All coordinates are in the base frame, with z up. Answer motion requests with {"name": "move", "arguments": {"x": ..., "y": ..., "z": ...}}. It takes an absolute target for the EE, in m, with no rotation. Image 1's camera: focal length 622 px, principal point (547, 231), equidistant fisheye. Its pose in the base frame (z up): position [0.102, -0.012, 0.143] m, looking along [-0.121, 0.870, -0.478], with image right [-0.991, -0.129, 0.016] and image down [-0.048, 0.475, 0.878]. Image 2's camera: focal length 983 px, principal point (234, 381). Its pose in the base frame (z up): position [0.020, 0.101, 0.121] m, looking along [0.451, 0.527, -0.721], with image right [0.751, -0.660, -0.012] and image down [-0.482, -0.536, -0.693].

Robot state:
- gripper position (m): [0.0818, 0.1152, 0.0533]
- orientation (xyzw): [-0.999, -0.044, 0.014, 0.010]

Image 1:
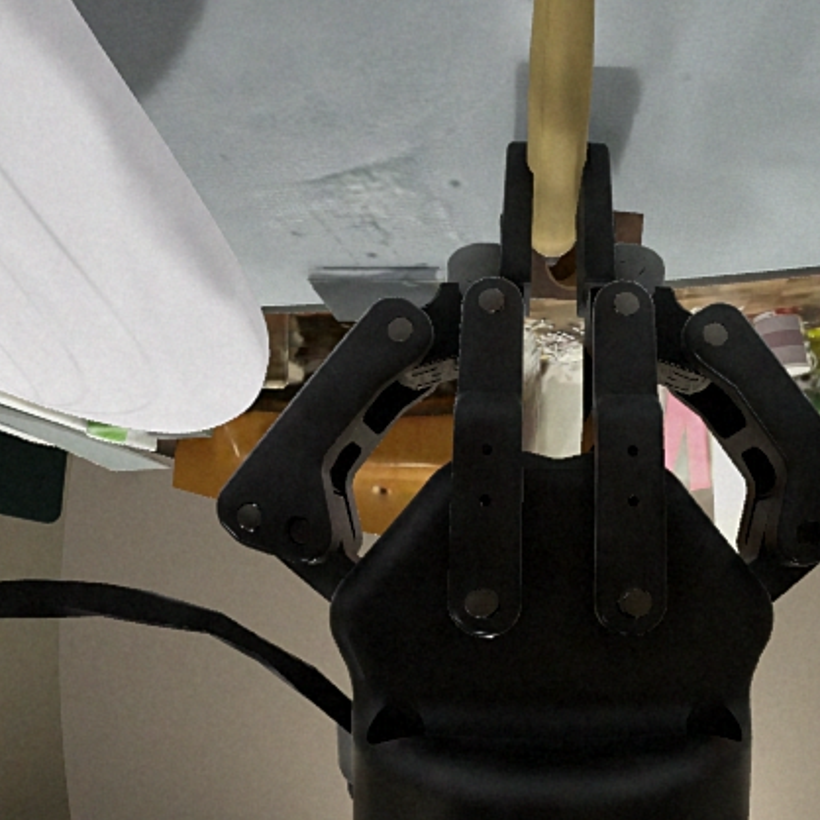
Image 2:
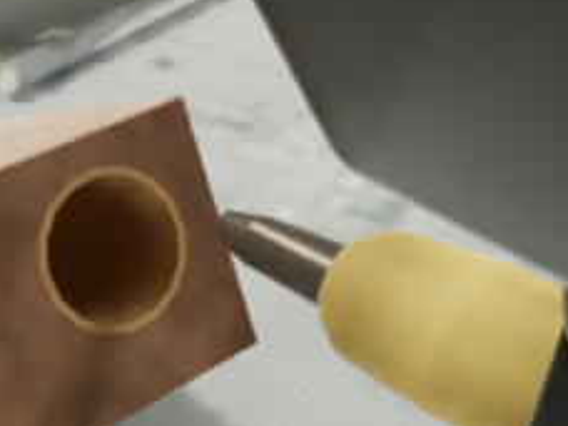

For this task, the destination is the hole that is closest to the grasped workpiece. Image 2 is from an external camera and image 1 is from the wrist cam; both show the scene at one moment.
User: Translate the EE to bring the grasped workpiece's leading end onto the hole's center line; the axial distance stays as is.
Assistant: {"name": "move", "arguments": {"x": 0.0730, "y": 0.1153, "z": 0.0536}}
